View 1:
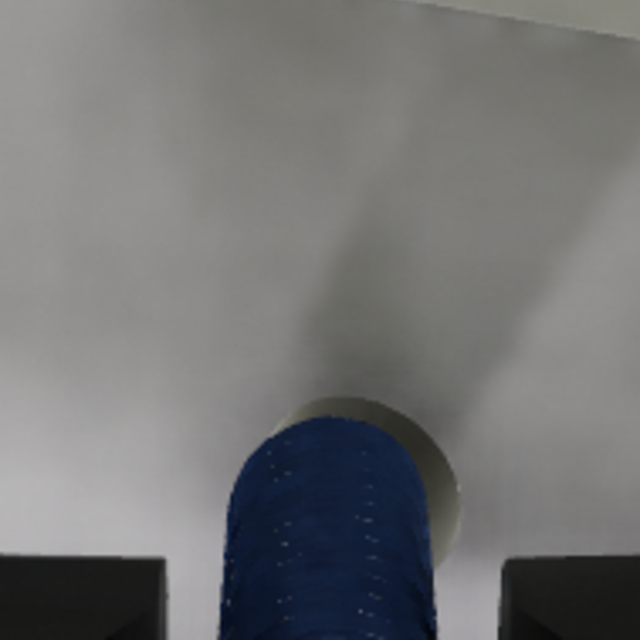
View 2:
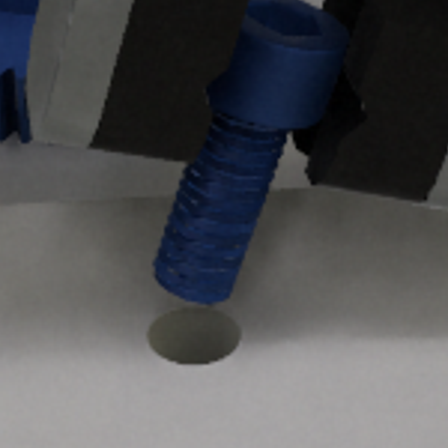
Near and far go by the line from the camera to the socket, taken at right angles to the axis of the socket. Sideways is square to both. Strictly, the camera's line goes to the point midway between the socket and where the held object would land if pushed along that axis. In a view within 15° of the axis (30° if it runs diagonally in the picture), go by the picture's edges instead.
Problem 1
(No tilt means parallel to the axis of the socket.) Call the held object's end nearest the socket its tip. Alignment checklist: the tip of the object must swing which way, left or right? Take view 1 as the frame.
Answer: right
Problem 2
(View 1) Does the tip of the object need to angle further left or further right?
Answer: Further right
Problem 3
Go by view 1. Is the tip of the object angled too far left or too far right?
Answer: Too far left
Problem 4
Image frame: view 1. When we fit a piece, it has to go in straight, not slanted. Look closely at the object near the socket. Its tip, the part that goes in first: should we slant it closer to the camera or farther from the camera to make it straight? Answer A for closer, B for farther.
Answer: A
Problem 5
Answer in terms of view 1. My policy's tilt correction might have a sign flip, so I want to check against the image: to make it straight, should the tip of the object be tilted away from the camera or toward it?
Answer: The tip should be tilted toward the camera.
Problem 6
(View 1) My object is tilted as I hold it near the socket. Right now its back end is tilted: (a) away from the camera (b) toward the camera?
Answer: b
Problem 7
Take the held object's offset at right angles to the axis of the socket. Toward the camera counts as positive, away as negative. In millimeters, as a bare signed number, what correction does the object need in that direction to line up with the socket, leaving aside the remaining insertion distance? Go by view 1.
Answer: -2.4
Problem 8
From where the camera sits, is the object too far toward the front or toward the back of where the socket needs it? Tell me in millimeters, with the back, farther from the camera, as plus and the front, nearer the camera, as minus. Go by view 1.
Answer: -2.4 mm
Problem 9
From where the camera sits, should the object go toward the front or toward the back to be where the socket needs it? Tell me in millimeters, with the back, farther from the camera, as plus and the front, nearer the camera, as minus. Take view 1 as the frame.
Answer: +2.4 mm
